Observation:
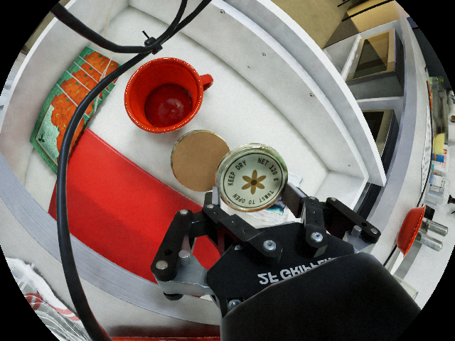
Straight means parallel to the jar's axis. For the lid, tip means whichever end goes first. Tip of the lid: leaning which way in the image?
Right

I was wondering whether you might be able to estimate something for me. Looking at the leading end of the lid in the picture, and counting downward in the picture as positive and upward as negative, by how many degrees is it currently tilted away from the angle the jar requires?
-11.0°

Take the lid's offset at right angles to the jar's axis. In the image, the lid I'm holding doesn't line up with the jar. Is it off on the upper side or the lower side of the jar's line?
lower

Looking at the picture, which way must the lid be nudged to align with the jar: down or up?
Up

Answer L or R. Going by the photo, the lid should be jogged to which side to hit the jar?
L

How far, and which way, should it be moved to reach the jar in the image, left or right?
45 mm left

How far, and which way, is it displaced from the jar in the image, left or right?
45 mm right
